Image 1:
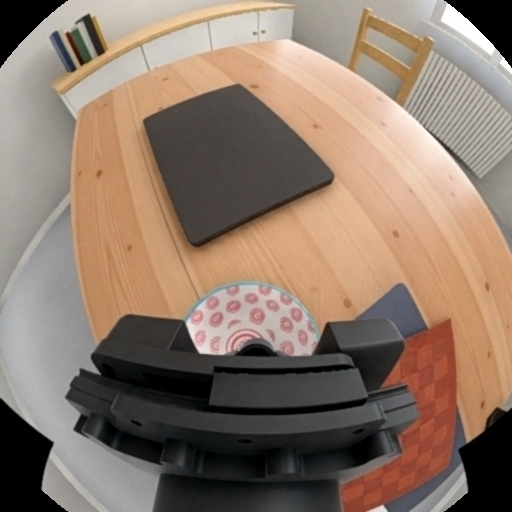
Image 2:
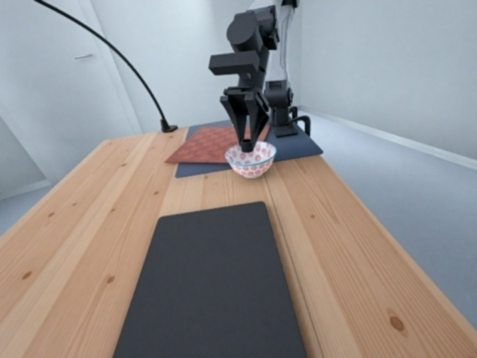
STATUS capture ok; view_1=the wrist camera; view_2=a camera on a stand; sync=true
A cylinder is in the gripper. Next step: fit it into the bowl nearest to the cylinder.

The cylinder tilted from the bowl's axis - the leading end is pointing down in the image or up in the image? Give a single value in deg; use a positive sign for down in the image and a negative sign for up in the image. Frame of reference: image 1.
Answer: -7
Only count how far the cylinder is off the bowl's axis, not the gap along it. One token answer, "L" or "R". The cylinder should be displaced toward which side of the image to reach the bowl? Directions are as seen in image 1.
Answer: L
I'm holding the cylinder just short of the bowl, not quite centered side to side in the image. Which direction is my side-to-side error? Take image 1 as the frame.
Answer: Rightward.
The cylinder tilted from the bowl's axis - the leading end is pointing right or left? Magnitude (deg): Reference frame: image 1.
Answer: 1° right
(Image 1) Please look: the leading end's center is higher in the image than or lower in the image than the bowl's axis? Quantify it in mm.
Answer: 0.4 mm lower
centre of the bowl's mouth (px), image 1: (247, 354)
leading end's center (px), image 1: (256, 355)
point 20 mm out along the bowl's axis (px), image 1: (246, 357)
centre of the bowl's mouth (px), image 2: (250, 151)
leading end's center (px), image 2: (247, 150)
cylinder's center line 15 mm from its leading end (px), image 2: (247, 144)
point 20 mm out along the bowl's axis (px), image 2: (249, 144)
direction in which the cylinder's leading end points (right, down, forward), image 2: [0.08, 0.88, 0.46]
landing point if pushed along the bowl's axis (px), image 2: (247, 151)
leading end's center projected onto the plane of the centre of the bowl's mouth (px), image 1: (256, 354)
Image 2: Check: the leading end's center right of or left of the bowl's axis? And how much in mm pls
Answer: 6.5 mm left
